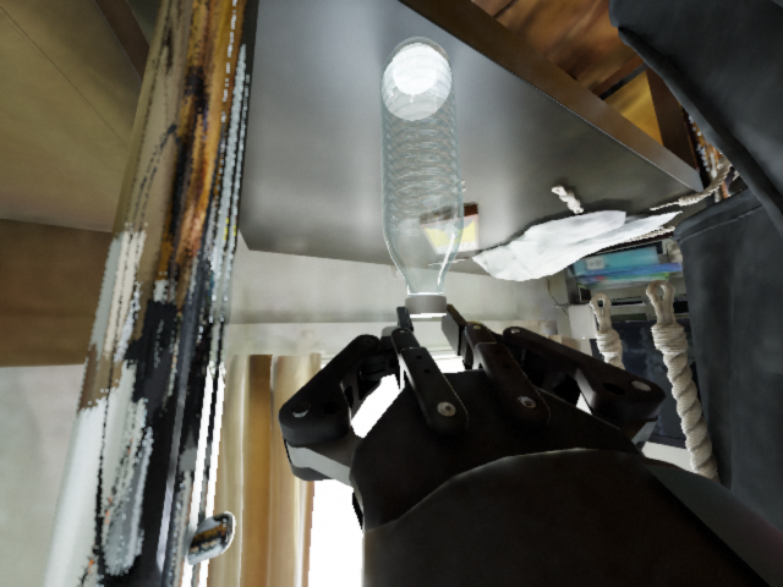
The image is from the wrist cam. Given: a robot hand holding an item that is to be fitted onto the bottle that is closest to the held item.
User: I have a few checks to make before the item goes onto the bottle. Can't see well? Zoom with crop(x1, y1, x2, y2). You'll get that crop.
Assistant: crop(370, 240, 500, 370)
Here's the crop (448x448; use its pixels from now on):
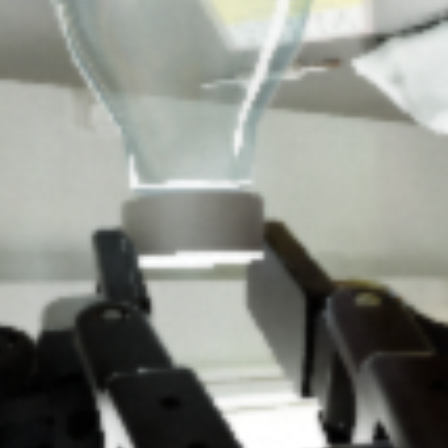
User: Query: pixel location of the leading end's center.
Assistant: (190, 202)
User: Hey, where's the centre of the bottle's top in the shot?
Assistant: (191, 188)
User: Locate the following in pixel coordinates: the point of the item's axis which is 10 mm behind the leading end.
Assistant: (193, 250)
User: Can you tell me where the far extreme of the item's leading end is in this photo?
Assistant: (191, 212)
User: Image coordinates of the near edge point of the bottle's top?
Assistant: (191, 178)
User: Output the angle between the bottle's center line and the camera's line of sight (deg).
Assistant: 81°
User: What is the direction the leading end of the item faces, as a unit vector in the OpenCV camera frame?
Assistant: [-0.03, -0.98, 0.18]
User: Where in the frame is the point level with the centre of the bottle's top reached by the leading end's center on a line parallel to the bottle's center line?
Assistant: (190, 189)
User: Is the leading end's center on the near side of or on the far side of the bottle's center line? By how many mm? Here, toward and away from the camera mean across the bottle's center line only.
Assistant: Hard to tell from this view: somewhere between 11 mm to the near side and 13 mm to the far side. A closer look or another angle would help.
